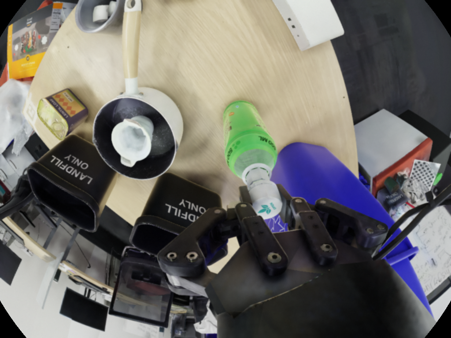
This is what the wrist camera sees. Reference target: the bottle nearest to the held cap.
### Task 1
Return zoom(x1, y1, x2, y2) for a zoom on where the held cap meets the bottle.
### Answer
zoom(210, 130, 310, 230)
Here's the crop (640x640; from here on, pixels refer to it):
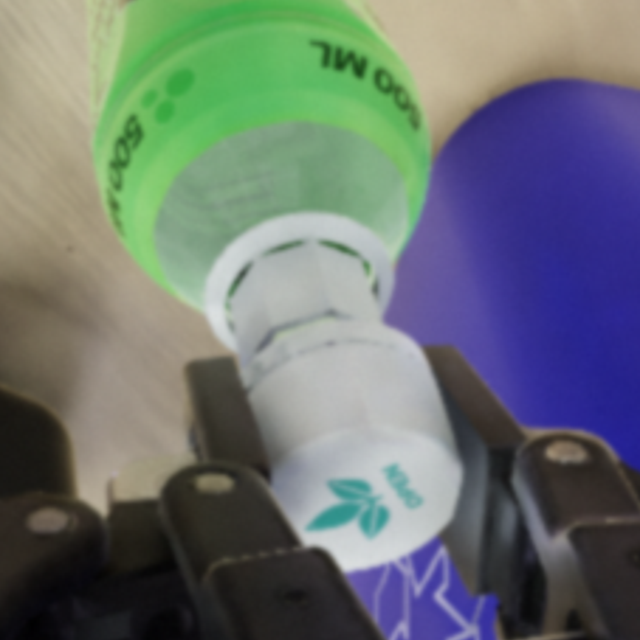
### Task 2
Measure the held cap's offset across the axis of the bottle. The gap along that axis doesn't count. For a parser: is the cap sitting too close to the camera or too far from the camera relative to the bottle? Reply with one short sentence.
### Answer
It is too close to the camera.
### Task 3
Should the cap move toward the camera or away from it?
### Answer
away
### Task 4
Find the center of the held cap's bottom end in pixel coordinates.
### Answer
(329, 397)
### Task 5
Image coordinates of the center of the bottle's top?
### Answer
(319, 370)
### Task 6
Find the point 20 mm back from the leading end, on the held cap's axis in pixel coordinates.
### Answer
(356, 503)
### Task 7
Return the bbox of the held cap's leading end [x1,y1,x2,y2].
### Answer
[228, 318, 430, 467]
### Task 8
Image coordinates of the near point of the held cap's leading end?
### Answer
(311, 322)
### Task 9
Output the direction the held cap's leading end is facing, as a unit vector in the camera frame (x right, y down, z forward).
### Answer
[-0.03, -0.60, 0.80]
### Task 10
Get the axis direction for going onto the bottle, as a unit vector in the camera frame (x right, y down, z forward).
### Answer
[-0.03, -0.60, 0.80]
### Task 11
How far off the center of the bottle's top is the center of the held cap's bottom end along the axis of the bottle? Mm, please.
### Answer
12 mm
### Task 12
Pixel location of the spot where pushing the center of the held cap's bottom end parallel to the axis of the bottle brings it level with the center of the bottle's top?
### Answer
(315, 341)
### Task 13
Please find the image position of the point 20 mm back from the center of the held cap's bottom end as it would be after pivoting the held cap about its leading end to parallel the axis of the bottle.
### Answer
(355, 503)
